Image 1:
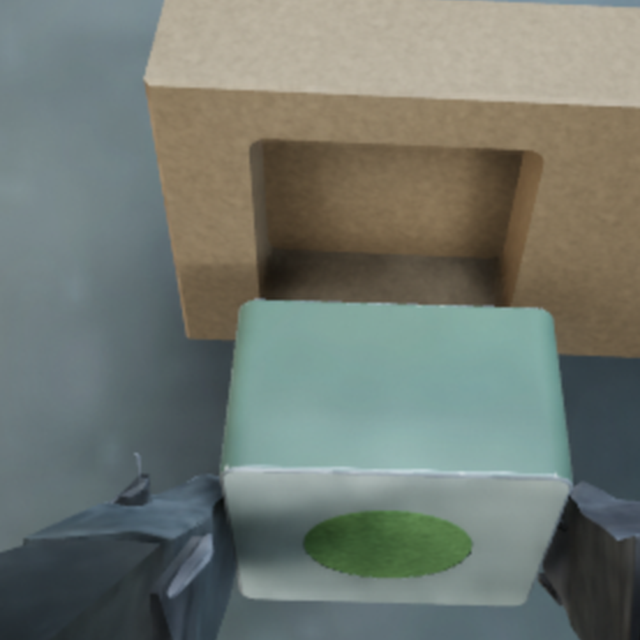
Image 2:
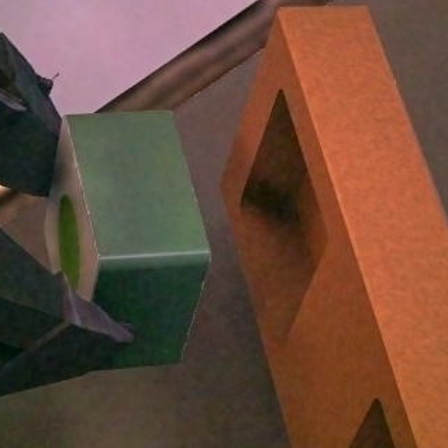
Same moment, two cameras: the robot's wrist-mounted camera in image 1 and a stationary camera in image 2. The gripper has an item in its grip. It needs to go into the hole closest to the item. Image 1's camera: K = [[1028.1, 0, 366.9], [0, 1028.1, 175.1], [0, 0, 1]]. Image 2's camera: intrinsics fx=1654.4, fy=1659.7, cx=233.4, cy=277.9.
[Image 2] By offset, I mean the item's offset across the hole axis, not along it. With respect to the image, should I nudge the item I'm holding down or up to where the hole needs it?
up
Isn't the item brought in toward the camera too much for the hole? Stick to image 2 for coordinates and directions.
No
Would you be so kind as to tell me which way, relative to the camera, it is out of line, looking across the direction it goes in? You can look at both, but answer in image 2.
Away from the camera
